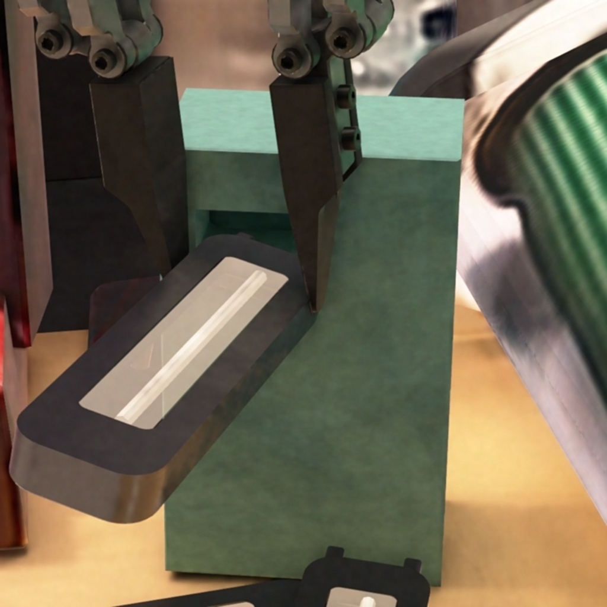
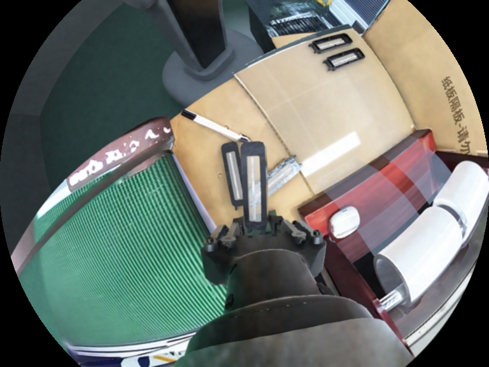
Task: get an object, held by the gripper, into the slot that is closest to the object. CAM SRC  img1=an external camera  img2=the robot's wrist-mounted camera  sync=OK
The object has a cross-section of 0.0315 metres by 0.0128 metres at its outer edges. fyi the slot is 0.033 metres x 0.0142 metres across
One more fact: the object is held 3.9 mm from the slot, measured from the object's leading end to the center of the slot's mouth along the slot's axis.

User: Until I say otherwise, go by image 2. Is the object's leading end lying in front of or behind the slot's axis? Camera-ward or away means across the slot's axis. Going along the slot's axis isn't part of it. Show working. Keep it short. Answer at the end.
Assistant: Image 2: leading end at x=256, y=232, slot at x=261, y=235
Image 1: leading end at x=280, y=260, slot at x=261, y=238
Let g be the gap along the axis, d the offset away from image 2's camera, and s the offset to the right in image 2
s ≈ -4.7 mm
In image 2 it looks 5.5 mm out along the axis: 0.9 g + 0.43 d = 5.5
In image 1 it looks 3.6 mm out along the axis: 0.38 g + 0.84 d + 0.38 s = 3.6
Solving: g = 3.9 mm, d = 4.7 mm
Answer: behind
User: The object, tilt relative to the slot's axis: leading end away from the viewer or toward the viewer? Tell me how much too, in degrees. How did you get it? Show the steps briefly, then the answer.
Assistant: If it were straight, the object would be seen about 66° from end-on
It's seen about 65° from end-on
Its tail end leans 66 - 65 = 1° toward the viewer, so its leading end points away from the viewer
Answer: 1° away
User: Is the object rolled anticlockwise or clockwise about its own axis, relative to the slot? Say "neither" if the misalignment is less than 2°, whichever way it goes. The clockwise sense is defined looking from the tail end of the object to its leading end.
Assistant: clockwise
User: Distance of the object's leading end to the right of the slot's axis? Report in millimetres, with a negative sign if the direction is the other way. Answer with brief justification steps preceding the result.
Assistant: Leading end at x=256, y=232, slot at x=261, y=235
Gap along the axis ≈ 3.9 mm
Pushed straight in, it lands at x=257, y=234
Its miss has a component of 3.4 px to the left
Scale that way ≈ 0.72 px/mm
Offset = 3.4 / 0.72 = 4.7 mm
Answer: -4.7
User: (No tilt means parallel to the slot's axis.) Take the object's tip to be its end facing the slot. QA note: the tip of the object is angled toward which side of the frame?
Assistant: Left
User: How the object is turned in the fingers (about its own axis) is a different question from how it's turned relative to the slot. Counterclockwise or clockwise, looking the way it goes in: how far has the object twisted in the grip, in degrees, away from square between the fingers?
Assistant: clockwise, 18 degrees
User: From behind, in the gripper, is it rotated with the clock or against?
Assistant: with
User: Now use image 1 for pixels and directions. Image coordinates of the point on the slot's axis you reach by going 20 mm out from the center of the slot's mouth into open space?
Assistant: x=252, y=269
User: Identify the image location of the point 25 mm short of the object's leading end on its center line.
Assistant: x=245, y=297
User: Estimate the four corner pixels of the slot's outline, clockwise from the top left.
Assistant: x=195, y=209, x=327, y=215, x=326, y=268, x=196, y=262
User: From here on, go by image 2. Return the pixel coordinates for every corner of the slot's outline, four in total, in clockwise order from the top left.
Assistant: x=250, y=235, x=272, y=230, x=272, y=234, x=249, y=240
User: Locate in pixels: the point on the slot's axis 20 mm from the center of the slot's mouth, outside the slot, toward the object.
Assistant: x=257, y=222
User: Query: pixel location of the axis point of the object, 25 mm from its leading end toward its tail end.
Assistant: x=256, y=215
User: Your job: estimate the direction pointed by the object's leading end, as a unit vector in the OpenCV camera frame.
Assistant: [0.05, 0.99, 0.15]
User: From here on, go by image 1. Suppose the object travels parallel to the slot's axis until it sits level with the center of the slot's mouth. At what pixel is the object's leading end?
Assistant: x=282, y=254
